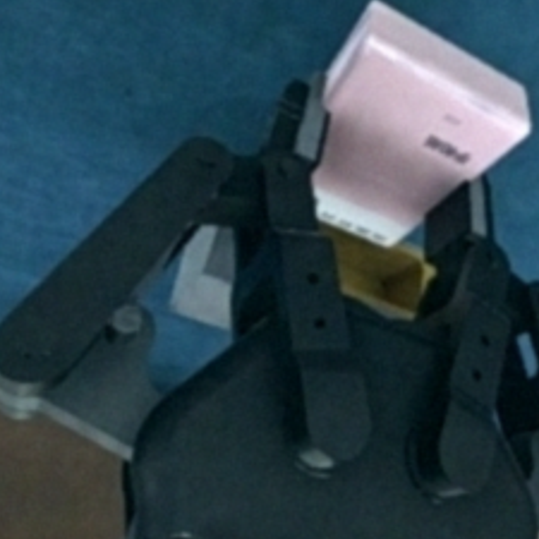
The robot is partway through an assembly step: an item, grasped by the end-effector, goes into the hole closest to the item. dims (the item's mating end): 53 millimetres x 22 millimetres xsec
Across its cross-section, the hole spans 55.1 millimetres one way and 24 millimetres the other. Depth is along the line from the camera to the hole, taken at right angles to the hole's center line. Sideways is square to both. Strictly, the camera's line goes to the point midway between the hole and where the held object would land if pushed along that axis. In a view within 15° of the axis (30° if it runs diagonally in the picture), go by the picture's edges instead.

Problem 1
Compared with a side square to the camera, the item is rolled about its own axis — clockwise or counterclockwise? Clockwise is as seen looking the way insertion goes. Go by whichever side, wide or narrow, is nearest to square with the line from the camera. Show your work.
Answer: Across its leading end, its midline runs from (270, 177) to (390, 228)
Square to the camera, that would run from (281, 159) to (384, 248)
So it's rolled about 23° counterclockwise
Final answer: Counterclockwise

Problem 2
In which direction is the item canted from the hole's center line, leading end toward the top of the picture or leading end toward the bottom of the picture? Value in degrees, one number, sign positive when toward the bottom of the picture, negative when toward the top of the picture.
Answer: 6

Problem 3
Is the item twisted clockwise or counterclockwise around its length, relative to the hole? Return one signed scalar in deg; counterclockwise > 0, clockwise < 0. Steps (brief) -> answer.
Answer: Across its leading end, its midline runs from (270, 177) to (390, 228)
Matched to the hole, that would run from (269, 178) to (390, 227)
So it's rolled about 2° clockwise
Final answer: -2
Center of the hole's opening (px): (364, 263)
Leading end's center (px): (333, 204)
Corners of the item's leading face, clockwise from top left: (276, 156), (392, 208), (388, 250), (263, 199)
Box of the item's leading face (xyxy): [263, 156, 392, 250]
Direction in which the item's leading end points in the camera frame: [-0.49, 0.52, 0.70]
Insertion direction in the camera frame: [-0.55, 0.44, 0.71]
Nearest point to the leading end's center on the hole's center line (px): (370, 259)
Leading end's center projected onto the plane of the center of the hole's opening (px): (328, 208)
